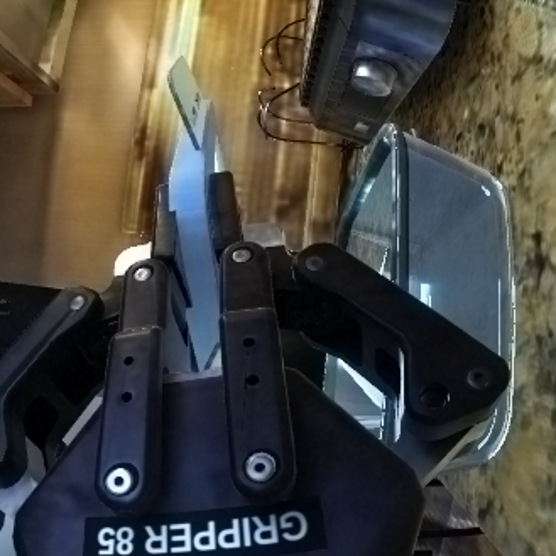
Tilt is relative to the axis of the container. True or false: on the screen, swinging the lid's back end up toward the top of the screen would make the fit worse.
False
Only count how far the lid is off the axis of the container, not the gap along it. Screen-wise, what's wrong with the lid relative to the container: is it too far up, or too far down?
It's too far up on the screen.
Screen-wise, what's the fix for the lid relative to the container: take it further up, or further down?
Take it further down on the screen.
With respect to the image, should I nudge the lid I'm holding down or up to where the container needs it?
down
